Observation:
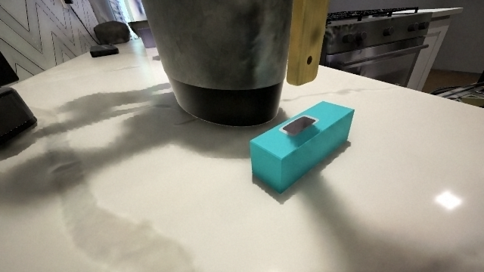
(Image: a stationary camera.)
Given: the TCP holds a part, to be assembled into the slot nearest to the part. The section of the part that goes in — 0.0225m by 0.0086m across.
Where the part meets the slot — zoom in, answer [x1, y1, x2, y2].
[210, 0, 430, 220]
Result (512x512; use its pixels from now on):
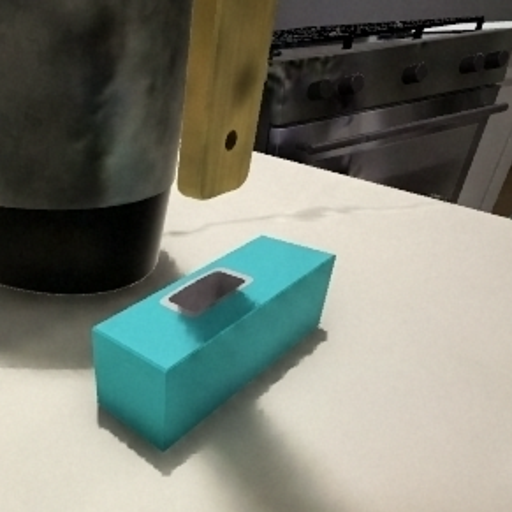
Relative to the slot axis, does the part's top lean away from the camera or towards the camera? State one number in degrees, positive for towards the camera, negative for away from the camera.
-2
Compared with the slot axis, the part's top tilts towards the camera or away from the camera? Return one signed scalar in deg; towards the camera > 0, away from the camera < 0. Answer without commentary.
-2
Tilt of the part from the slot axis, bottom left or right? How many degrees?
left, 3°
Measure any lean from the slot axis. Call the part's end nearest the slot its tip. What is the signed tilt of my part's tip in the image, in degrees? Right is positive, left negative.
-3°
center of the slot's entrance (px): (206, 289)
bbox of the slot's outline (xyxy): [169, 271, 244, 311]
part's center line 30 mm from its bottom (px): (226, 66)
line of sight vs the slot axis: 61°
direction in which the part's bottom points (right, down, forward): [0.04, 0.85, 0.52]
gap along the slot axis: 29.2 mm
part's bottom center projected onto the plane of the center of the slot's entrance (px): (203, 287)
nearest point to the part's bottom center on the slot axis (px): (214, 194)
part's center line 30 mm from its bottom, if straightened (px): (220, 67)
